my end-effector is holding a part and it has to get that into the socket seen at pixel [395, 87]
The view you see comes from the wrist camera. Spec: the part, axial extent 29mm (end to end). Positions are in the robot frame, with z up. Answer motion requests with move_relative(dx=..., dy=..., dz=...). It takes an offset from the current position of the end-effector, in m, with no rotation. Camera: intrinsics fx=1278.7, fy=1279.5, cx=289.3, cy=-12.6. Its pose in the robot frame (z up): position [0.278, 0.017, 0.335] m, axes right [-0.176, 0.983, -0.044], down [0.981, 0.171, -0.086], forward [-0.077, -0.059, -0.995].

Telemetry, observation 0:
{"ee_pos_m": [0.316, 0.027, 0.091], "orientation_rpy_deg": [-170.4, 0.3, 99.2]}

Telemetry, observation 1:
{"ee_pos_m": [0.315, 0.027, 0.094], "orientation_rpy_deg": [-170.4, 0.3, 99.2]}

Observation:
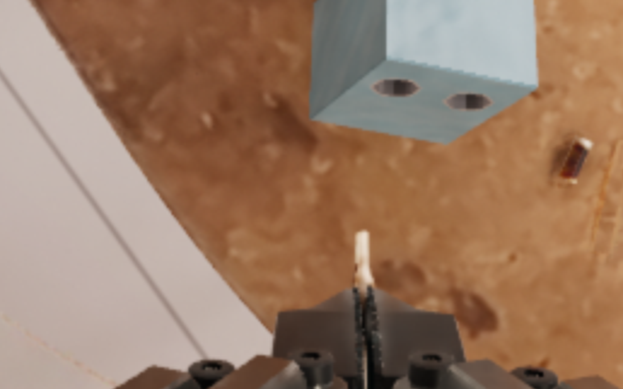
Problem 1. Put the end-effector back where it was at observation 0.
move_relative(dx=0.001, dy=0.000, dz=-0.003)
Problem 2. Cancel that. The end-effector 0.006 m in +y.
move_relative(dx=0.000, dy=0.006, dz=0.000)
